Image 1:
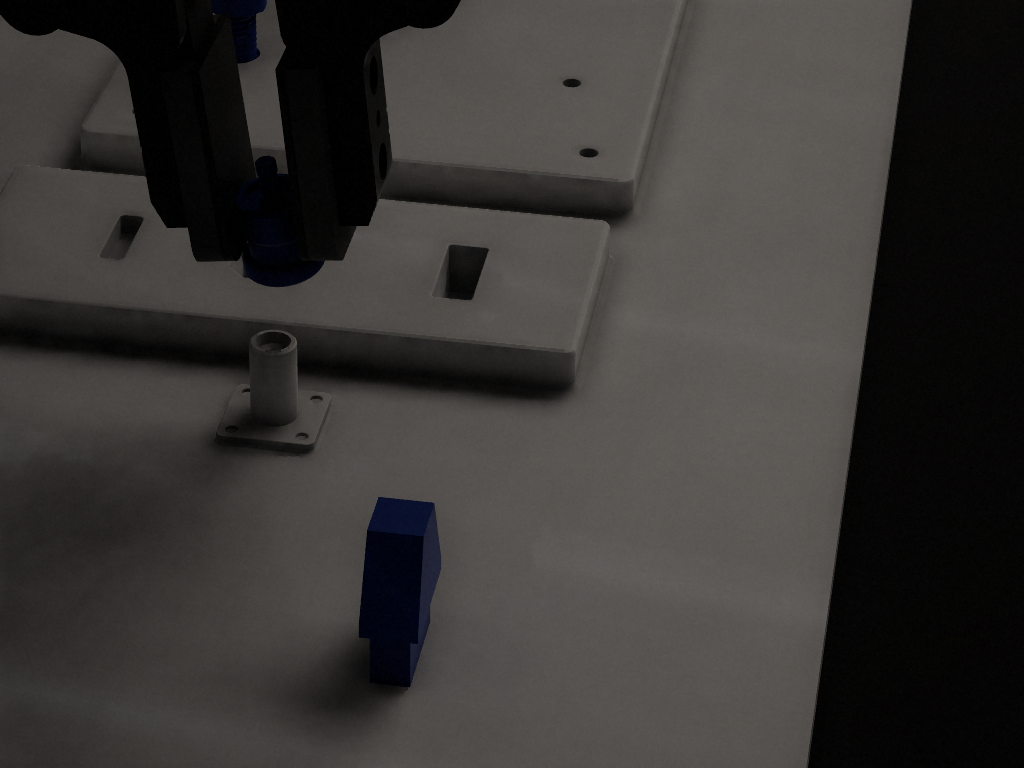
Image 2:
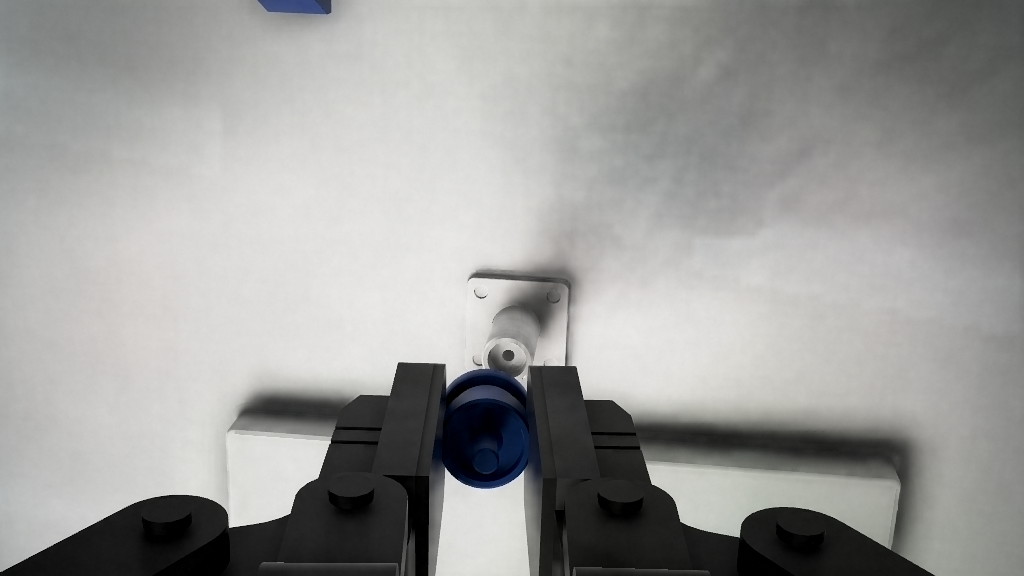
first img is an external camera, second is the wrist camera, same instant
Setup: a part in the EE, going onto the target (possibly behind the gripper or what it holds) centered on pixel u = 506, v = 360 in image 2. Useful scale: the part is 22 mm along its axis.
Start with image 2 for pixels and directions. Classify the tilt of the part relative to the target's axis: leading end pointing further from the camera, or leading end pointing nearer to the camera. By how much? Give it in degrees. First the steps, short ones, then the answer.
If it were straight, the part would be seen about 25° from end-on
It's seen about 17° from end-on
Its tail end leans 25 - 17 = 8° nearer to the camera, so its leading end points further from the camera
Answer: 8° further
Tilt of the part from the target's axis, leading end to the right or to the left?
left
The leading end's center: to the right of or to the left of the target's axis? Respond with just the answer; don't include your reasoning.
left
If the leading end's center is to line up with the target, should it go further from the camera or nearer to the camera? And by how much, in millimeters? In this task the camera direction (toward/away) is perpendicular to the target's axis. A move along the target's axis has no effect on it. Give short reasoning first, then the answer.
Image 2: leading end at (485, 413), target at (506, 360)
Image 1: leading end at (285, 263), target at (273, 341)
Let g be the gap along the axis, d the offset away from image 2's camera, and s the offset to the right in image 2
s ≈ -0.9 mm
In image 2 it looks 8.5 mm out along the axis: 0.38 g + 0.92 d + 0.01 s = 8.5
In image 1 it looks 13.3 mm out along the axis: 0.86 g + 0.46 d + 0.23 s = 13.3
Solving: g = 13.8 mm, d = 3.5 mm
Answer: 3.5 mm nearer
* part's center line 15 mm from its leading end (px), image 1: (271, 192)
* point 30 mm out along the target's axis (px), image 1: (270, 189)
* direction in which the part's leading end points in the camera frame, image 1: [0.12, 0.78, 0.61]
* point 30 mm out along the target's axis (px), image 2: (483, 441)
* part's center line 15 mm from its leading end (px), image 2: (485, 445)
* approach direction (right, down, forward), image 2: [0.10, -0.31, 0.95]
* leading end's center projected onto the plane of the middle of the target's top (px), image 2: (496, 378)
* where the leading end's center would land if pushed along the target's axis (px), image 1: (286, 332)
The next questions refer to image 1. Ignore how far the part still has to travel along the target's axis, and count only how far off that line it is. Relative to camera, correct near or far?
Near
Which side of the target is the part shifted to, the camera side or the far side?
The far side, 2.8 mm.
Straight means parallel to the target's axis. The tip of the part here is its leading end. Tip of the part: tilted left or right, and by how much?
Right by 8°
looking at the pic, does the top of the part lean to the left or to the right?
left
